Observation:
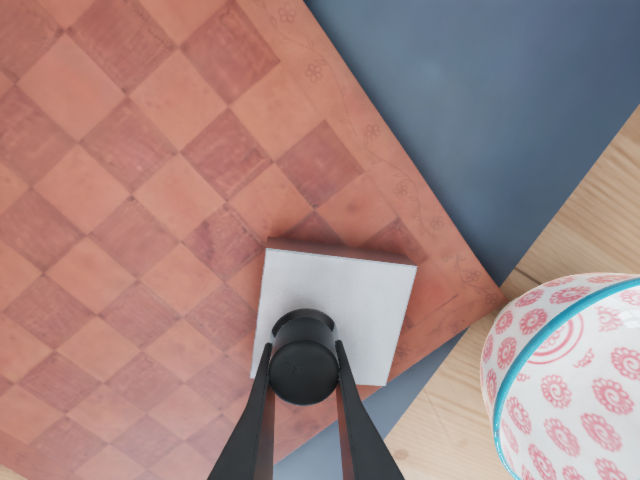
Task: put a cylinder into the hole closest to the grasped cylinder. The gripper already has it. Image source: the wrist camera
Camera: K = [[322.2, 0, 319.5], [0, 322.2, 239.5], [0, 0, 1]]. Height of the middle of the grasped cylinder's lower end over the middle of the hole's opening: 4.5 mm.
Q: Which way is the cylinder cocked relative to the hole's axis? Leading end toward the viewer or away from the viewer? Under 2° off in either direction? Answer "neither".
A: Away
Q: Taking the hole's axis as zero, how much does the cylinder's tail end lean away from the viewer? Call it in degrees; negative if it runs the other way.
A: -7
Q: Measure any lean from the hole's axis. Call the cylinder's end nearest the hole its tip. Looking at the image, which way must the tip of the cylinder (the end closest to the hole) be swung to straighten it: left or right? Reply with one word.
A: left
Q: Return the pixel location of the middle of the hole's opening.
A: (304, 339)
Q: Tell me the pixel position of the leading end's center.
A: (304, 345)
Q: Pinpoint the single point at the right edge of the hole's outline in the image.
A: (338, 334)
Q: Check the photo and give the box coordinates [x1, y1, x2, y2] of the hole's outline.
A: [269, 308, 338, 367]
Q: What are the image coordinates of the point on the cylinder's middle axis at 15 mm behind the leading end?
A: (304, 362)
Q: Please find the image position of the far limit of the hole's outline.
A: (307, 367)
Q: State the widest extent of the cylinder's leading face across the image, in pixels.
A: 61
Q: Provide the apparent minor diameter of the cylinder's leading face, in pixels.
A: 56
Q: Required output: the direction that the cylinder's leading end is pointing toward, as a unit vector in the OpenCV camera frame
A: [-0.03, -0.19, 0.98]
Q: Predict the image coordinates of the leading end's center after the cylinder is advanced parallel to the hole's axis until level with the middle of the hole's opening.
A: (304, 339)
